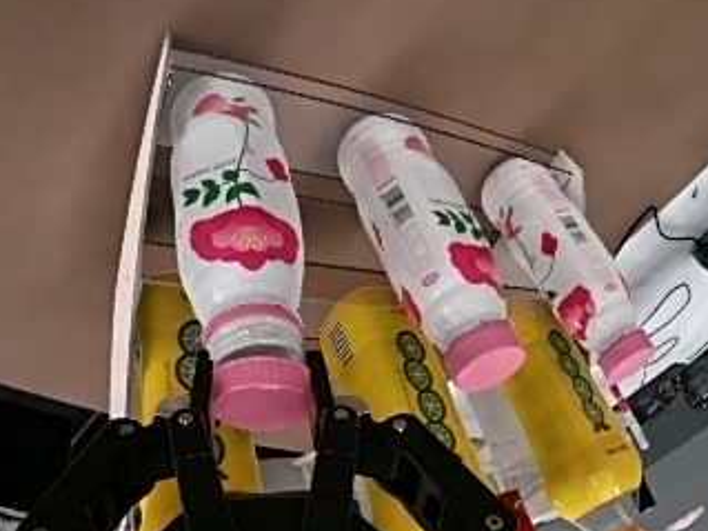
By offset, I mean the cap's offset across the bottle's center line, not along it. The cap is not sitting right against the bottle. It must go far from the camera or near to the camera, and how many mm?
Near to the camera, by 4 mm.
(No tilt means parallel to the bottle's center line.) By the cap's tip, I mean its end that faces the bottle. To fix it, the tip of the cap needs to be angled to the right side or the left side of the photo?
It needs to be angled to the left side.
